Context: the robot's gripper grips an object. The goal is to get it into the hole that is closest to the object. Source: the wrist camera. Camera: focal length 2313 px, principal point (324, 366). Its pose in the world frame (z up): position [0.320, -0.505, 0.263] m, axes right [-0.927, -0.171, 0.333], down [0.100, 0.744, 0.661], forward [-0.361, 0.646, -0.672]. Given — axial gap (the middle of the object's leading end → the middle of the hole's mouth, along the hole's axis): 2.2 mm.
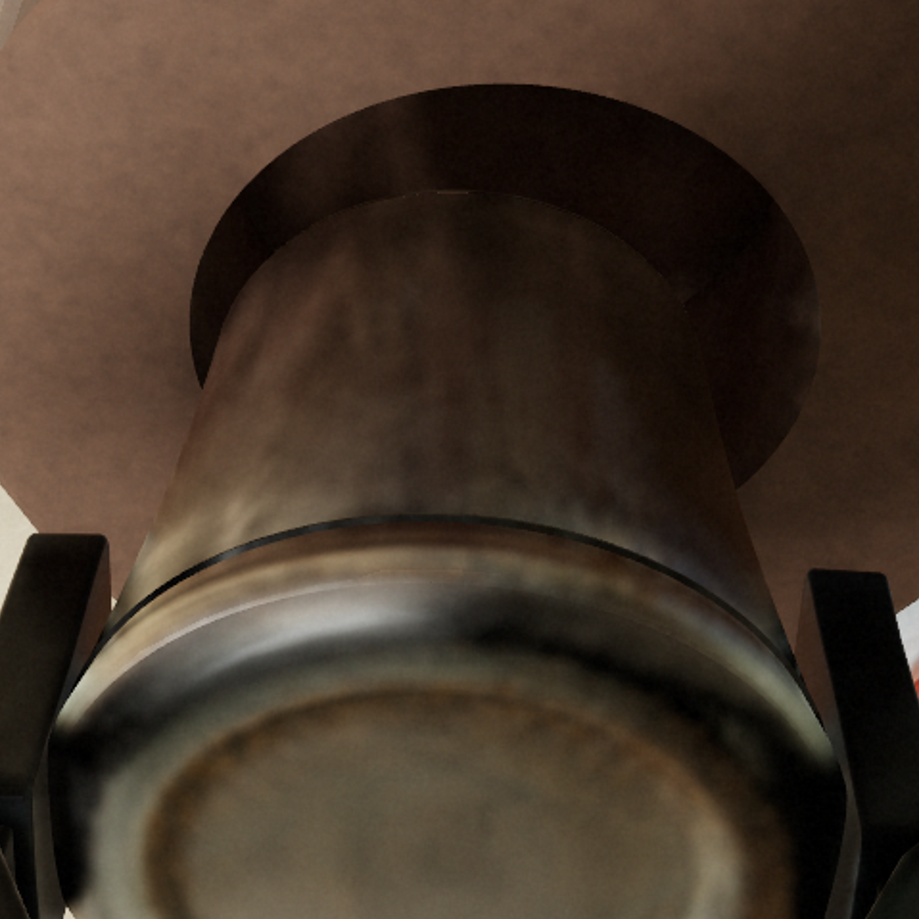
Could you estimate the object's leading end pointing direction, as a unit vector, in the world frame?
[-0.41, 0.01, -0.91]
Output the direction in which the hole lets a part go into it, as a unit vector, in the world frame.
[-0.40, 0.00, -0.91]
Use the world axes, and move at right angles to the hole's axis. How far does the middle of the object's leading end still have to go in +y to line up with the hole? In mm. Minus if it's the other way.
-4
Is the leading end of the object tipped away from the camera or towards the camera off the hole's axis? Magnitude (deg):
0.7 deg away
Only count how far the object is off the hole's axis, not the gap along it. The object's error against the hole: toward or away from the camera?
Away
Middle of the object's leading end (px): (457, 384)
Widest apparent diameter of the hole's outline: 630 px
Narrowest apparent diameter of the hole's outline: 479 px
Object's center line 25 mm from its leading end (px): (449, 560)
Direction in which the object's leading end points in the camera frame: [0.07, -0.64, 0.77]
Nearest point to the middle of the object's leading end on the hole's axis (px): (501, 359)
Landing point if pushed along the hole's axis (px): (458, 370)
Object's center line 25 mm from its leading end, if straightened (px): (450, 562)
